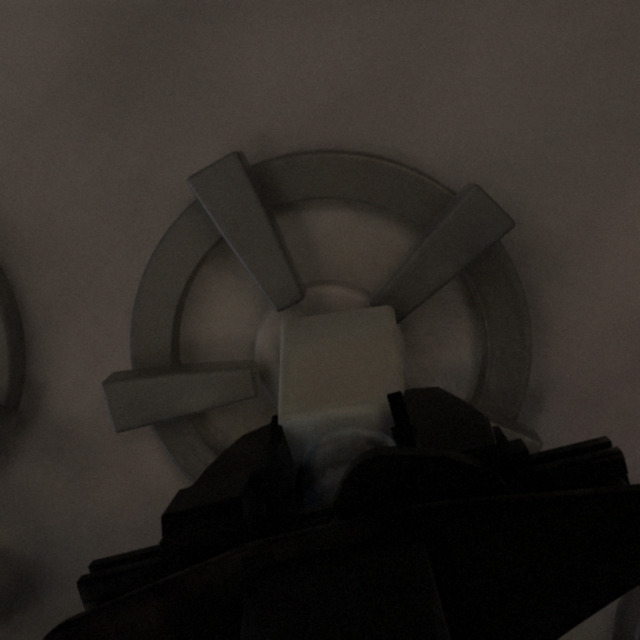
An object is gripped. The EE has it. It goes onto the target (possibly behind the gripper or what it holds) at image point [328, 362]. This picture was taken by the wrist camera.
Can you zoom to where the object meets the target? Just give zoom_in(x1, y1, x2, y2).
zoom_in(220, 200, 490, 470)
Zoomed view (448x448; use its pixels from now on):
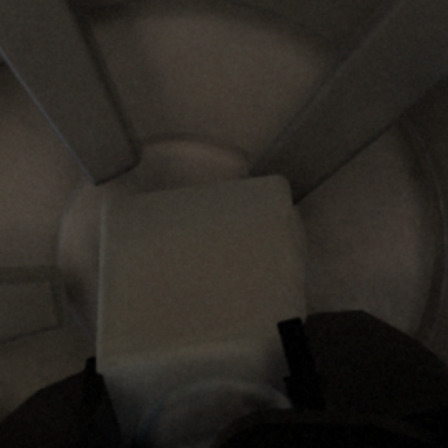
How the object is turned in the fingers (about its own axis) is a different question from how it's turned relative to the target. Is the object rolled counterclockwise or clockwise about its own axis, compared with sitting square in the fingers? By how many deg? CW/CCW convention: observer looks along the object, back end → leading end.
Clockwise, 7°
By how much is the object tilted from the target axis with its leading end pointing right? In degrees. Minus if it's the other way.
-2
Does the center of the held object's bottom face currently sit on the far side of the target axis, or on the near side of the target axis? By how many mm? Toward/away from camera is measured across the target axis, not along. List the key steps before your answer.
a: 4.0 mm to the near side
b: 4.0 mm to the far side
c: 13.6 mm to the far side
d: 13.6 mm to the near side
Leading end at [206, 270], target at [179, 268]
Gap along the axis ≈ 12.5 mm
Pushed straight on, it lands at [207, 250]
Its miss has a component of 19.8 px to the near side
Scale that way ≈ 5.0 px/mm
Offset = 19.8 / 5.0 = 4.0 mm
Answer: a
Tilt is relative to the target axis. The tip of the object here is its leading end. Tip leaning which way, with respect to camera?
Toward the camera.
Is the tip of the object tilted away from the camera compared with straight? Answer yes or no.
no
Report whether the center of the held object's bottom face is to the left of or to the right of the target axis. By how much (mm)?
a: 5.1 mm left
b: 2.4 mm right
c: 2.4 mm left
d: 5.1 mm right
d
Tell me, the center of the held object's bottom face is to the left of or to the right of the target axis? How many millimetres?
Right, 5.1 mm
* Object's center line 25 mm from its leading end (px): [210, 337]
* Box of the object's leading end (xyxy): [99, 171, 309, 362]
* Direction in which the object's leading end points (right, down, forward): [0.01, -0.37, 0.93]
